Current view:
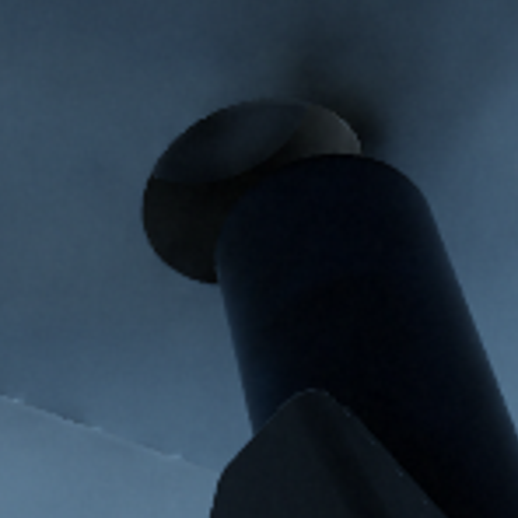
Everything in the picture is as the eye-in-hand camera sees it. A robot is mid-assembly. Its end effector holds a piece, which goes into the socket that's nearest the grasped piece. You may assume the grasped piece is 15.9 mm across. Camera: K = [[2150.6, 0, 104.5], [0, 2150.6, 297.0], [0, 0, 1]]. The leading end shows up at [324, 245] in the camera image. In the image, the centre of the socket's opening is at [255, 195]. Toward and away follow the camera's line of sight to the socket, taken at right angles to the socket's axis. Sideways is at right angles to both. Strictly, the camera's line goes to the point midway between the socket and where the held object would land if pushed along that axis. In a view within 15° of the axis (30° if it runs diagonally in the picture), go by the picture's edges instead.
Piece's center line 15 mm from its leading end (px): [361, 369]
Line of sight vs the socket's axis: 40°
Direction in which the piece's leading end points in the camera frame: [-0.08, -0.56, 0.82]
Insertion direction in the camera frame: [-0.21, -0.62, 0.75]
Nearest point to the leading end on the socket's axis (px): [285, 262]
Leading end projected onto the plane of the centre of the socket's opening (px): [292, 179]

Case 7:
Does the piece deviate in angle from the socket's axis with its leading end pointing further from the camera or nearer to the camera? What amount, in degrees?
8° further

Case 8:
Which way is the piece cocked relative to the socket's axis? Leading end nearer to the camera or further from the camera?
Further

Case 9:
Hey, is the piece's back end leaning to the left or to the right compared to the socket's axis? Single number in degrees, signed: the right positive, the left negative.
-5

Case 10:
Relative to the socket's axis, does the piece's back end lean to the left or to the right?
Left
